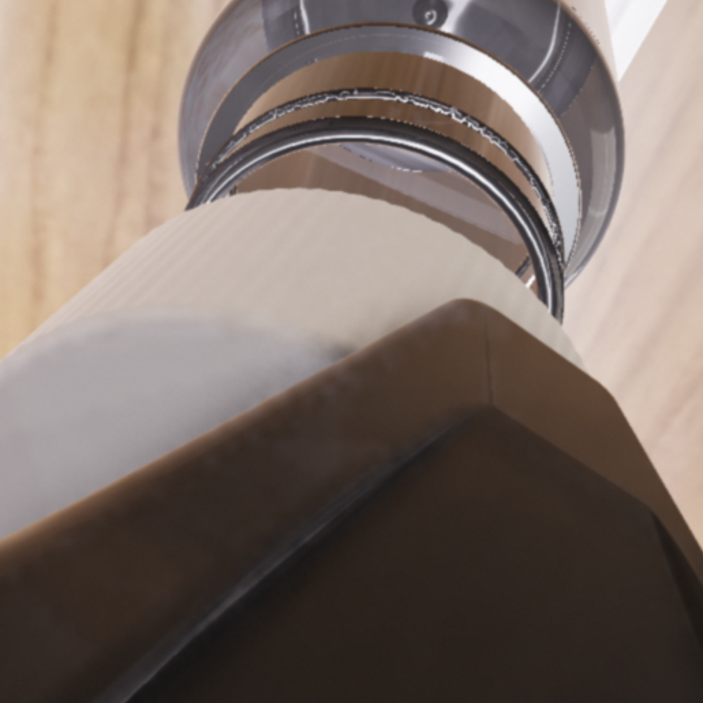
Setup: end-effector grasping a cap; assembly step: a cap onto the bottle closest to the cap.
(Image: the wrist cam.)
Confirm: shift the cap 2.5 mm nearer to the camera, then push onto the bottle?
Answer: Not yet. That move goes the wrong way. Tilt the cap's tail end 9 deg to the right and 6 deg further from the camera, pivoting on its leading end. Move the cap 2.5 mm further from the camera. Then push it straight on.
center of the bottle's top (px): [360, 306]
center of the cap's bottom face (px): [323, 456]
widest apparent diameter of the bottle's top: 403 px
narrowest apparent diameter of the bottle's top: 340 px
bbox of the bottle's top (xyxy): [166, 120, 564, 465]
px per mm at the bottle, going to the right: 12.1
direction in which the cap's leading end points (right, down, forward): [0.28, -0.36, 0.89]
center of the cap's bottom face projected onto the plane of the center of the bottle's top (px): [365, 281]
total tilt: 10 deg
